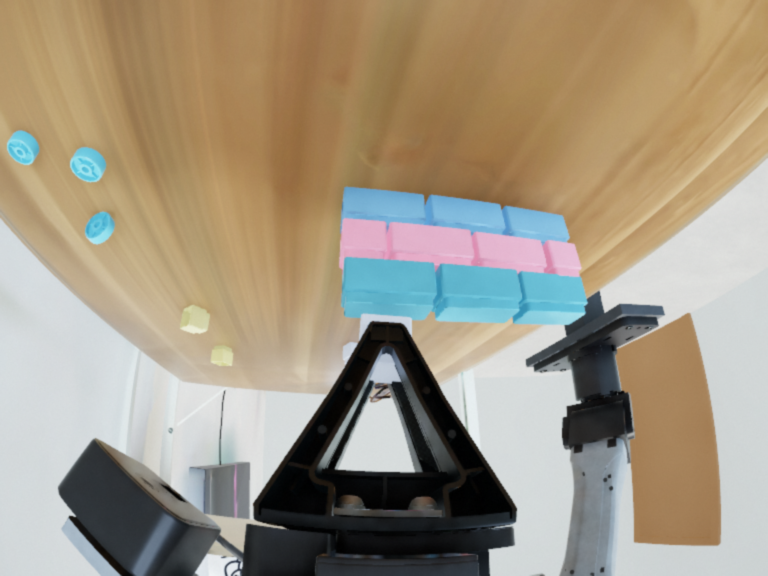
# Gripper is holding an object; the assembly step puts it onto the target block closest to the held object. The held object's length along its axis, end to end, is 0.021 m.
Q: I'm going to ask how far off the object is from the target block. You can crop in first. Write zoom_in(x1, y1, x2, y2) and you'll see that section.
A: zoom_in(310, 250, 490, 430)
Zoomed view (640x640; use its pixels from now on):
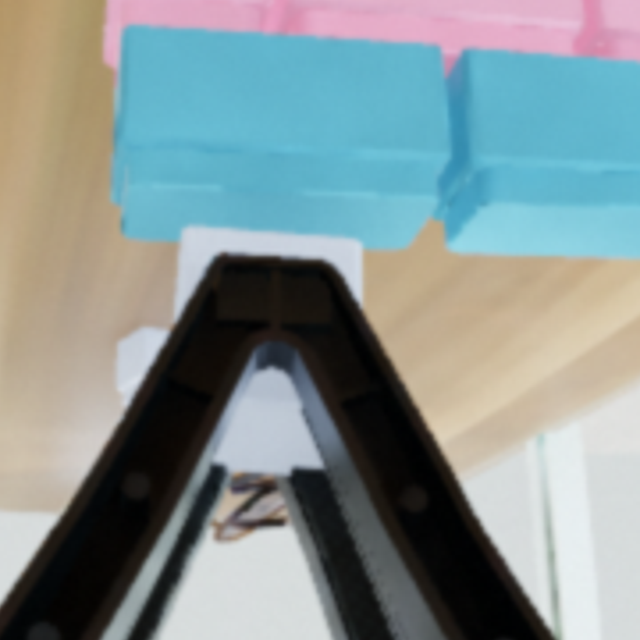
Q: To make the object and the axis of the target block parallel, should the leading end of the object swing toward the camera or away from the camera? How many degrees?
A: Toward, 14°
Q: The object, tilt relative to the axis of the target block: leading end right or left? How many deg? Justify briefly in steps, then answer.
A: Leading end at [264, 280]
20 mm back along its center line: [258, 434]
If it were straight, that would be at [267, 449]
The difference has a component of 8.4 px left
At about 9.14 px/mm, that's 8.4 / 9.14 = 0.9 mm
Its rear end leans asin(0.9 / 20) = 3° that way, so its leading end points right
So: Right, 3°
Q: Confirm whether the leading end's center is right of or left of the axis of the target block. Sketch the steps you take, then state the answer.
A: Leading end at [264, 280], target block at [276, 220]
Gap along the axis ≈ 9.2 mm
Pushed straight on, it lands at [263, 207]
Its miss has a component of 13.4 px left
Scale that way ≈ 8.3 px/mm
Offset = 13.4 / 8.3 = 1.6 mm
So: Left
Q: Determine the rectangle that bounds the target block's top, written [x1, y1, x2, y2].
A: [118, 184, 444, 251]
